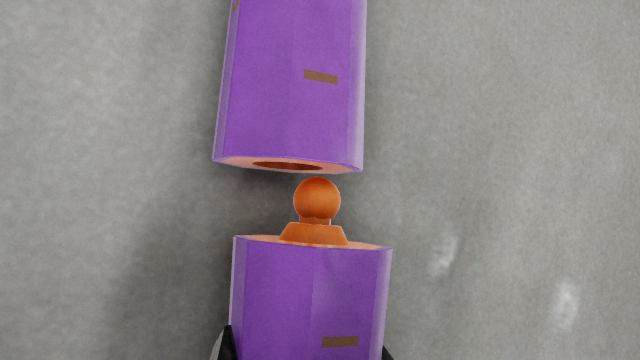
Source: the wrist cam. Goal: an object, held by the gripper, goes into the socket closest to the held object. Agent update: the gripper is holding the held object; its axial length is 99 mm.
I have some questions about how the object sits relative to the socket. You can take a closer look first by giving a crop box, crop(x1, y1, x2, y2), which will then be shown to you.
crop(180, 100, 440, 360)
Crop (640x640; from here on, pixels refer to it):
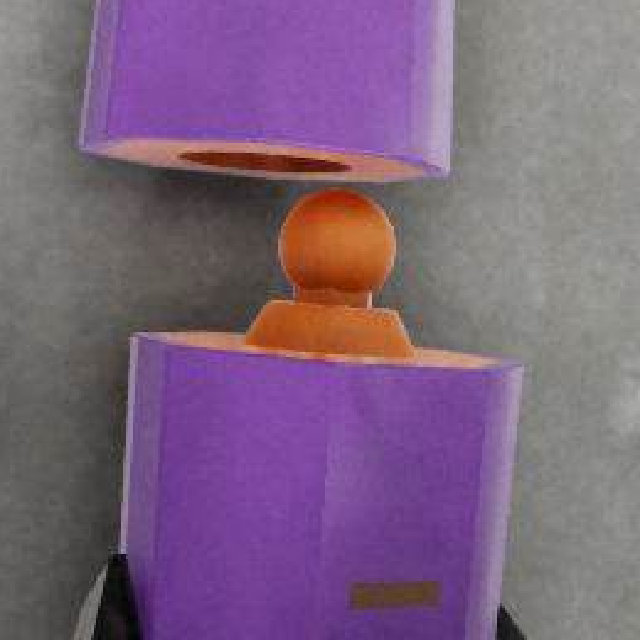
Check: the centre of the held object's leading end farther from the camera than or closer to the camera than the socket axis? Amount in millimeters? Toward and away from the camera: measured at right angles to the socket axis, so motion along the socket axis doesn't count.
Can't tell exactly from this view: probably between 12 mm closer and 0 mm. A closer look or another angle would help.
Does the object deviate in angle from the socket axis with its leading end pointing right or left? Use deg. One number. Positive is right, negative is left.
+1
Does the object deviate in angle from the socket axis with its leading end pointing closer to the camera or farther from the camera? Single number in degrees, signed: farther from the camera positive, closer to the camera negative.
+1
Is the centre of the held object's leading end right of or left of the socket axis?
right
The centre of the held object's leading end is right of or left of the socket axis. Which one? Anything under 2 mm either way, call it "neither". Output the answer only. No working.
right
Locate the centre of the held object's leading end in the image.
[341, 189]
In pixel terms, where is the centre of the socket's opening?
[265, 161]
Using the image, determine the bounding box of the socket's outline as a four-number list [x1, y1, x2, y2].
[180, 151, 348, 171]
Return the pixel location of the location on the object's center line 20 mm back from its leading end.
[324, 402]
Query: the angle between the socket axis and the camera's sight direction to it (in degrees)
85
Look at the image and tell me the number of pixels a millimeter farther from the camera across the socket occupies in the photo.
1.0
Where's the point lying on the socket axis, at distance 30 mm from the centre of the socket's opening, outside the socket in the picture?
[242, 469]
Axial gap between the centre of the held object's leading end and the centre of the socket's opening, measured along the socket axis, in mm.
2 mm
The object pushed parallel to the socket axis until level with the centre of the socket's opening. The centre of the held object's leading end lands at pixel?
[343, 163]
